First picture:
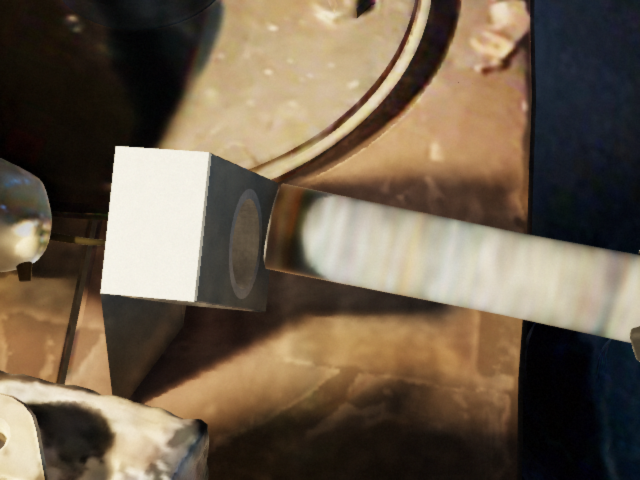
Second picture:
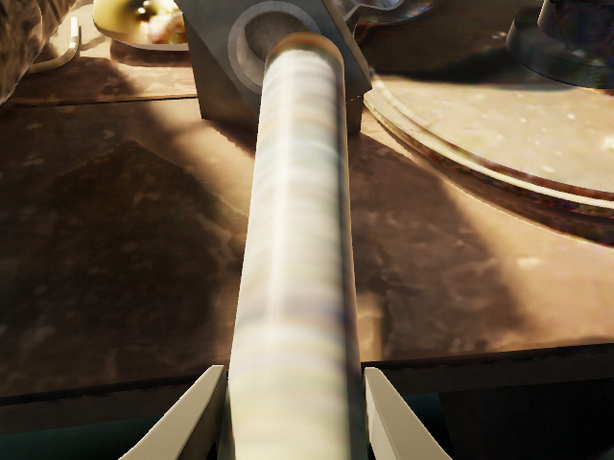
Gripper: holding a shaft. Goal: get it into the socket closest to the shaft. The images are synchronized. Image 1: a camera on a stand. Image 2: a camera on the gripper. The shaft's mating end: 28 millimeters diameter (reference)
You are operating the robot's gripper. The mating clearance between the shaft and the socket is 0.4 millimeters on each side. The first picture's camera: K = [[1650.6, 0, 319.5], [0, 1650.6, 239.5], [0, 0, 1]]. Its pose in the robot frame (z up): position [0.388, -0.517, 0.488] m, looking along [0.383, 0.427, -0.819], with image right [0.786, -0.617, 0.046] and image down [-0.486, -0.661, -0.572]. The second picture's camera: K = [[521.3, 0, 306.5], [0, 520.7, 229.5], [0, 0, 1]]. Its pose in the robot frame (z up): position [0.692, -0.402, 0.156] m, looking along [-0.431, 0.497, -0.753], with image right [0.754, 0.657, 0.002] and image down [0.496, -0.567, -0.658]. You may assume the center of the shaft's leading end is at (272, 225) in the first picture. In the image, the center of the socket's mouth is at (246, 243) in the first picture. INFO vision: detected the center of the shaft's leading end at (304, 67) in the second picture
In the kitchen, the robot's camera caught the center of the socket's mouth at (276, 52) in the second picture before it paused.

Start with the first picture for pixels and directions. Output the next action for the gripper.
Tilt the shaft's back end 7° up in the image and 10° toward the camera, pivoting on its leading end. Shift the shaft 6.5 mm down in the image and 8.8 mm toward the camera. Then guide it straight in.
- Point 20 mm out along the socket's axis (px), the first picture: (306, 248)
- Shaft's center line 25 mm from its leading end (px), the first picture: (347, 240)
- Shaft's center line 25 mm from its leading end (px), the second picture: (303, 109)
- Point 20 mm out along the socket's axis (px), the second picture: (272, 72)
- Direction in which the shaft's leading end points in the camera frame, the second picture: [0.01, -0.76, 0.65]
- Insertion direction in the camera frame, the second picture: [0.02, -0.60, 0.80]
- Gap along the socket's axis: 5.5 mm
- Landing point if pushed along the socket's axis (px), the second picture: (304, 61)
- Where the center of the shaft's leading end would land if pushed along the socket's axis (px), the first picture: (255, 224)

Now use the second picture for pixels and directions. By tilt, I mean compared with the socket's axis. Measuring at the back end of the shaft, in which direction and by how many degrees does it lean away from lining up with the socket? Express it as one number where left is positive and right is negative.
-2°

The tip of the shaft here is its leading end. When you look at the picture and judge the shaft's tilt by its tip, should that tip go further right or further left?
The tip should go further right.
